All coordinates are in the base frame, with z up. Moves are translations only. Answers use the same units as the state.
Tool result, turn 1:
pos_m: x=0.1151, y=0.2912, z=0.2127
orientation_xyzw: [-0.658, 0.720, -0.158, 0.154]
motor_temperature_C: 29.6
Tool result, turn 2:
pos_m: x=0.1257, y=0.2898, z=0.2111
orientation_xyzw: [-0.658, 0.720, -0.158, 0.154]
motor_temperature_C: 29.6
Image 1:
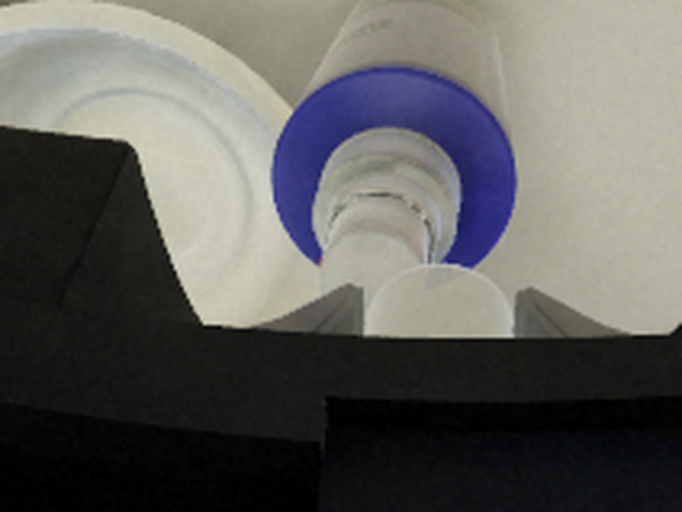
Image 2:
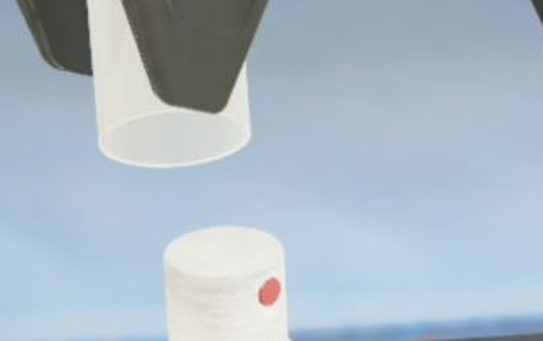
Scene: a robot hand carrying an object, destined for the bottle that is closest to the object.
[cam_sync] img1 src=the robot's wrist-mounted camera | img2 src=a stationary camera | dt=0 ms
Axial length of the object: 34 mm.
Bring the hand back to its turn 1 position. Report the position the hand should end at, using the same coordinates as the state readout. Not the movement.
x=0.1151, y=0.2912, z=0.2127

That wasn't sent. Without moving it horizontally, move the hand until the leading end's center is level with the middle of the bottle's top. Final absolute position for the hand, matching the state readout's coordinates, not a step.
x=0.1257, y=0.2898, z=0.1975

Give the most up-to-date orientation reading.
[-0.658, 0.720, -0.158, 0.154]
